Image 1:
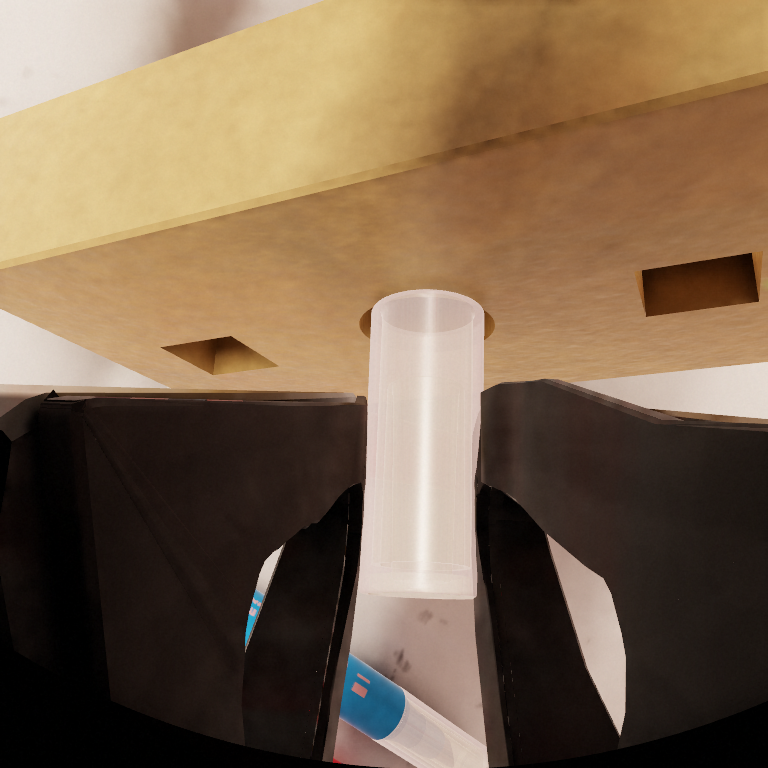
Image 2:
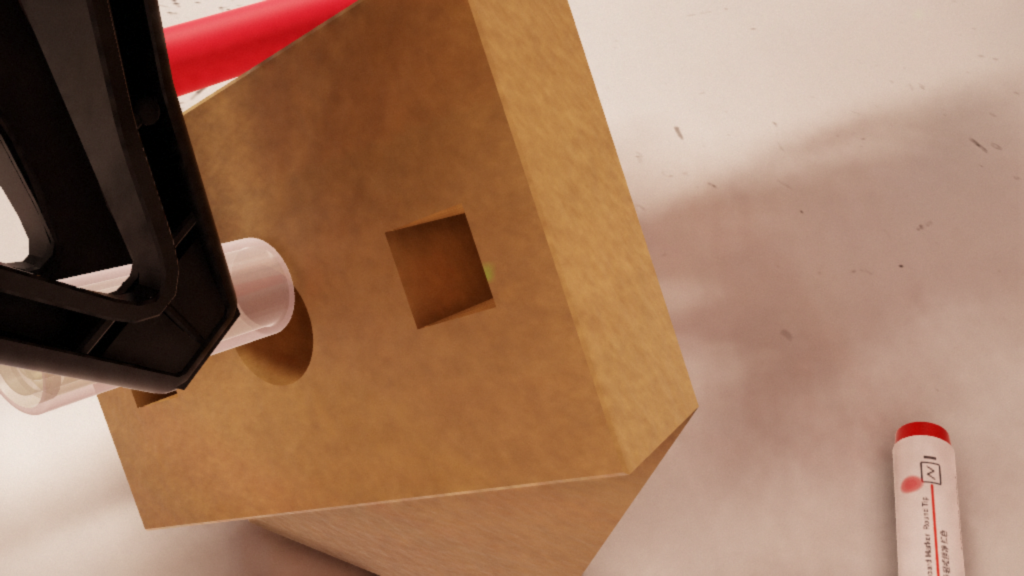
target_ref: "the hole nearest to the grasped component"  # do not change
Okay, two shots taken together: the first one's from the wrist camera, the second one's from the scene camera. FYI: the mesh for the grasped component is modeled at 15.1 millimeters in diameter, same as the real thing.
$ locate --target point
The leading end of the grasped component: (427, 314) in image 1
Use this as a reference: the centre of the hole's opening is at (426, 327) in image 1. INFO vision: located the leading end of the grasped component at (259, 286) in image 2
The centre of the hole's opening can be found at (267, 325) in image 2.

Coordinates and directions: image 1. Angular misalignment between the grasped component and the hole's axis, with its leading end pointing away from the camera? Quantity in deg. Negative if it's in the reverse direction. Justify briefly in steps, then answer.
If it were straight, the grasped component would be seen about 65° from end-on
It's seen about 65° from end-on
Its tail end leans 65 - 65 = 0°
So: 0
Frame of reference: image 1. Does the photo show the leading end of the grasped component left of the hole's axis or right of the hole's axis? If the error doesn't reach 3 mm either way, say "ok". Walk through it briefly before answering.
Leading end at (427, 314), hole at (426, 327)
Gap along the axis ≈ 1.0 mm
Pushed straight in, it lands at (427, 307)
Its miss has a component of 0.7 px right
Scale that way ≈ 7.19 px/mm
Offset = 0.7 / 7.19 = 0.1 mm
So: ok
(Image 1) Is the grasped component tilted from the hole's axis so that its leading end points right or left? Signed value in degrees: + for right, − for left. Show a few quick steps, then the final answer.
Leading end at (427, 314)
30 mm back along its center line: (422, 540)
If it were straight, that would be at (423, 540)
The difference has a component of 0.9 px left
At about 8.28 px/mm, that's 0.9 / 8.28 = 0.1 mm
Its tail end leans asin(0.1 / 30) = 0° that way
So: 0
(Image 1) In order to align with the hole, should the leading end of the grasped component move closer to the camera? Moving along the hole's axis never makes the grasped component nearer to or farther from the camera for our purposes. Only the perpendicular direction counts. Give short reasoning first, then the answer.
Image 1: leading end at (427, 314), hole at (426, 327)
Image 2: leading end at (259, 286), hole at (267, 325)
Let g be the gap along the axis, d the offset away from image 1's camera, and s the offset to the right in image 1
s ≈ 0.1 mm
In image 1 it looks -1.7 mm out along the axis: 0.91 g + 0.41 d = -1.7
In image 2 it looks -6.0 mm across the axis (down is positive): 0.93 d + 0.37 s = -6.0
Solving: g = 1.1 mm, d = -6.5 mm
So: No
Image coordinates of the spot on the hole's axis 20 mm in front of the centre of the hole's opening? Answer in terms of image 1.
(424, 463)
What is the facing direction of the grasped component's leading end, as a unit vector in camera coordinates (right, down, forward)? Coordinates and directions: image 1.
[0.04, -0.94, 0.32]
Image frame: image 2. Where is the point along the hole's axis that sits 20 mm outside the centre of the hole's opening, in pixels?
(152, 363)
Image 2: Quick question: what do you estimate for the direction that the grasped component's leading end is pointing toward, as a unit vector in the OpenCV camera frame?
[0.53, -0.22, 0.82]
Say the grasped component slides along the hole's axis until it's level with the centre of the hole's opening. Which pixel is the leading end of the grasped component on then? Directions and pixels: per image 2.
(264, 285)
